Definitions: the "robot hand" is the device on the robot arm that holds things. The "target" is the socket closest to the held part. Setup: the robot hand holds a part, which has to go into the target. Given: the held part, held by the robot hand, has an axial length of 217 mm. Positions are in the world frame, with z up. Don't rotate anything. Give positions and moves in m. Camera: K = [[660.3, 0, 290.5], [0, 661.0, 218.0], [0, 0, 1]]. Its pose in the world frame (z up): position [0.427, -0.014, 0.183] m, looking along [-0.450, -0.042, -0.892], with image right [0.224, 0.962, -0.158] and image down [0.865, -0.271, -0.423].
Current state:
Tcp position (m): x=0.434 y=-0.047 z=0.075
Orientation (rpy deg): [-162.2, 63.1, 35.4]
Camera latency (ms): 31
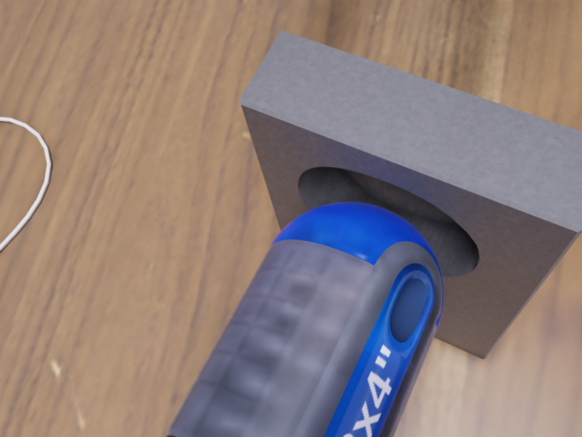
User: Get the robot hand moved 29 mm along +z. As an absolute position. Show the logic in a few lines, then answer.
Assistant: Now at x=0.434 y=-0.047 z=0.075
Move by x=0.000 y=0.000 z=0.029
x: 0.434 + 0.000 = 0.434
y: -0.047 + 0.000 = -0.047
z: 0.075 + 0.029 = 0.104
=> x=0.434 y=-0.047 z=0.104
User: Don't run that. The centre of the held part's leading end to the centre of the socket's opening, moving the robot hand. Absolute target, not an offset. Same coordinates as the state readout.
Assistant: x=0.434 y=-0.047 z=0.073
